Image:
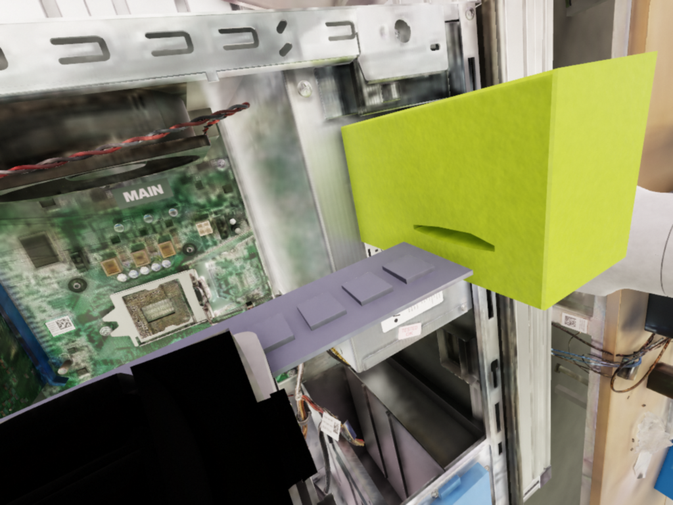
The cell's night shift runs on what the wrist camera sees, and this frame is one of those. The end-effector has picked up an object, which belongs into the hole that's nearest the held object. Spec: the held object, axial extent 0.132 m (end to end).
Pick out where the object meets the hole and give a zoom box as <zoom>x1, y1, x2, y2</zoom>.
<zoom>230, 130, 540, 440</zoom>
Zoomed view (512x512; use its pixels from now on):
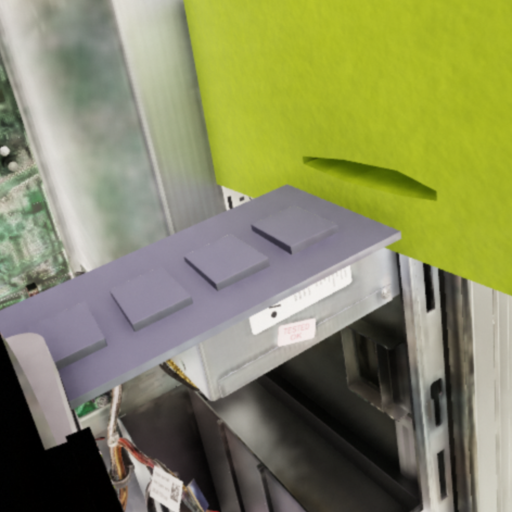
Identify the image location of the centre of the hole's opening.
(360, 174)
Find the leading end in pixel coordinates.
(336, 207)
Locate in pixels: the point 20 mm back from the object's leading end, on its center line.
(241, 251)
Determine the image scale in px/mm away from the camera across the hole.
4.0
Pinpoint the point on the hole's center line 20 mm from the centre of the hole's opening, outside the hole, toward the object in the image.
(271, 212)
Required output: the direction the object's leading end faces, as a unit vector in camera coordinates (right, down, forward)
[0.89, -0.37, 0.28]
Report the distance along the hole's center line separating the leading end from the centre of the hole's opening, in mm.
5.6
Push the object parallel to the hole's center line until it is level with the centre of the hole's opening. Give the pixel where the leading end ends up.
(359, 197)
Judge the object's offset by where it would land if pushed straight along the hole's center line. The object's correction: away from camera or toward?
Toward the camera.
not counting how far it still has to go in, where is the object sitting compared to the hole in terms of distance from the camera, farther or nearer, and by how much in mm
farther, 2.8 mm
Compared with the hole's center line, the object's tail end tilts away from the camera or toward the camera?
Away
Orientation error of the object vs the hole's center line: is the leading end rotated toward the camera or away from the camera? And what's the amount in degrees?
6° toward
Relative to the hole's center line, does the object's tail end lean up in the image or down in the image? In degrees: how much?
1° down
